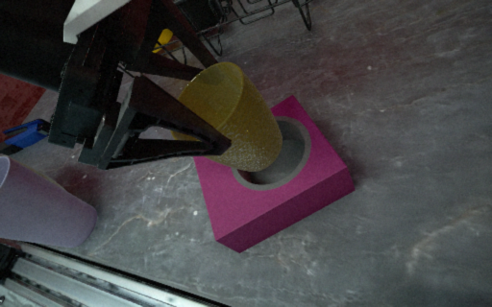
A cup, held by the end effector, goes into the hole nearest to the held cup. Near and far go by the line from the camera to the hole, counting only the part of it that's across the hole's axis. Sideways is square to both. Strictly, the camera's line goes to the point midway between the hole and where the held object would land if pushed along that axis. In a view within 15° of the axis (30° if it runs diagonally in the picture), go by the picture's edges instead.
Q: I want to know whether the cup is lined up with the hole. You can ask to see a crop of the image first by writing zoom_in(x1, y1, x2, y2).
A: zoom_in(170, 50, 320, 200)
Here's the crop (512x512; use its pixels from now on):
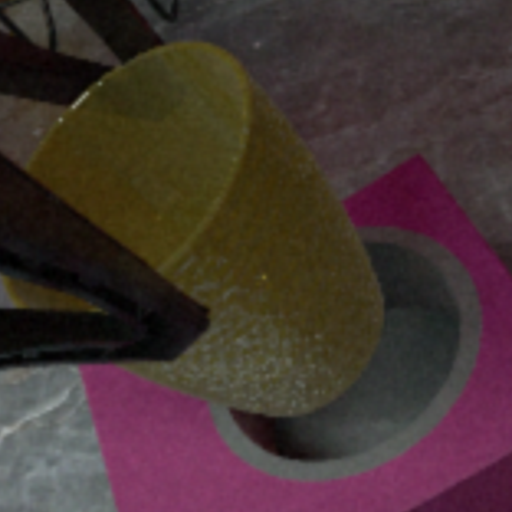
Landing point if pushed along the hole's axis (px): [310, 342]
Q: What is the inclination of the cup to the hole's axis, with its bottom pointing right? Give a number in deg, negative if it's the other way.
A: 9
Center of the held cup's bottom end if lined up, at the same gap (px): [330, 338]
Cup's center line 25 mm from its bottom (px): [255, 292]
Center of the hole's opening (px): [335, 345]
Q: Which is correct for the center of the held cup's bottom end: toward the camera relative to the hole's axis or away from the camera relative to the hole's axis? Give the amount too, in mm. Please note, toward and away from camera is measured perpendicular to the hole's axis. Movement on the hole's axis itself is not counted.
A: 6.3 mm away
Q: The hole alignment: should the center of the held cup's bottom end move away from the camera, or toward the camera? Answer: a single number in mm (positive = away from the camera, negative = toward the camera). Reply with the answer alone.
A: -6.3
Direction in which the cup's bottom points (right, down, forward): [0.56, 0.43, 0.71]
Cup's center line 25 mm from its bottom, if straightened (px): [267, 285]
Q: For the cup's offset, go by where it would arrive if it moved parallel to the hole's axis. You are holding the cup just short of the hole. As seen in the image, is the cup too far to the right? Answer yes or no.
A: No
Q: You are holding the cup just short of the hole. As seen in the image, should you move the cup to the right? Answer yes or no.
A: Yes
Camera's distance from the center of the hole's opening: 26.5 cm
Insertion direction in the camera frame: [0.43, 0.50, 0.75]
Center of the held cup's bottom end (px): [305, 335]
